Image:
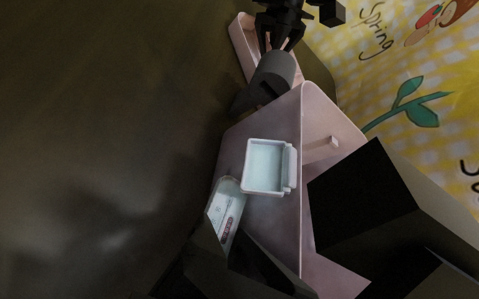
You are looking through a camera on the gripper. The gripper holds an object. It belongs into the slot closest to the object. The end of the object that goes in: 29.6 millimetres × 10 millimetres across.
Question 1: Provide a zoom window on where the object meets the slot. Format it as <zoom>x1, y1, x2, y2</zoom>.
<zoom>130, 30, 370, 270</zoom>
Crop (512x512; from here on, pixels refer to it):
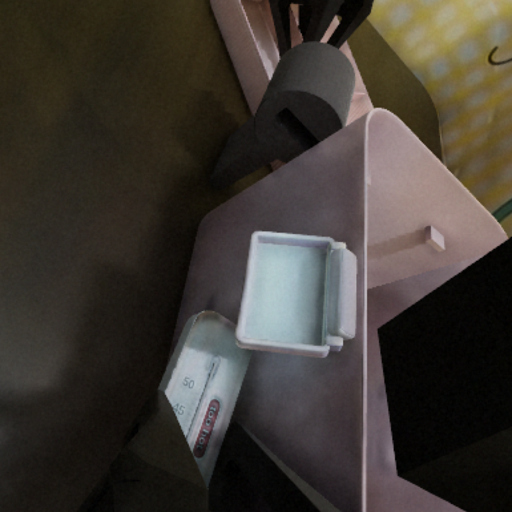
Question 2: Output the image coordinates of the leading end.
[224, 322]
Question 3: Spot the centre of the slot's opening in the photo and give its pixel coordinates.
[297, 130]
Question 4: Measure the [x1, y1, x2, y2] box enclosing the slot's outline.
[272, 106, 322, 153]
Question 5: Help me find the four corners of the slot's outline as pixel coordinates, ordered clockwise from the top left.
[272, 117], [286, 106], [322, 144], [307, 153]
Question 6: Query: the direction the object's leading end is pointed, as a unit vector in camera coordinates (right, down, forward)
[0.31, -0.78, 0.54]
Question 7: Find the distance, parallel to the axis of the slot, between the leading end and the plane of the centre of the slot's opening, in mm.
128.6 mm
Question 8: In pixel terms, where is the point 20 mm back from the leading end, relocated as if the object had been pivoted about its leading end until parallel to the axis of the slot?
[209, 365]
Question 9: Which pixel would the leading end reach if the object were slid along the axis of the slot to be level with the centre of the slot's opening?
[289, 135]
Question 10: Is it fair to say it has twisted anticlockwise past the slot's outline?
Yes
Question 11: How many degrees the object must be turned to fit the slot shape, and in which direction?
5° clockwise
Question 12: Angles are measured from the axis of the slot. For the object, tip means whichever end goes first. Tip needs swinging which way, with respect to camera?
Away from the camera.
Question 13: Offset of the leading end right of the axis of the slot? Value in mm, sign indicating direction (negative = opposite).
-3.2
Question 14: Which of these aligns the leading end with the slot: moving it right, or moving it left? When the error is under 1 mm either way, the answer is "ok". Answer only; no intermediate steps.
right
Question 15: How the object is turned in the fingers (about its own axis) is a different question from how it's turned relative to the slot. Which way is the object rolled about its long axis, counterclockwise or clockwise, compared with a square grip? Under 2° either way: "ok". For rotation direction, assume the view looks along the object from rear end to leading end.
clockwise
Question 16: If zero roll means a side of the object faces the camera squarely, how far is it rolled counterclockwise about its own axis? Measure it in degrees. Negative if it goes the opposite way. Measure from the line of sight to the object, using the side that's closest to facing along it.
-26
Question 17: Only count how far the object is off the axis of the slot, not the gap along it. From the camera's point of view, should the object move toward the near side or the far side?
Toward the near side.
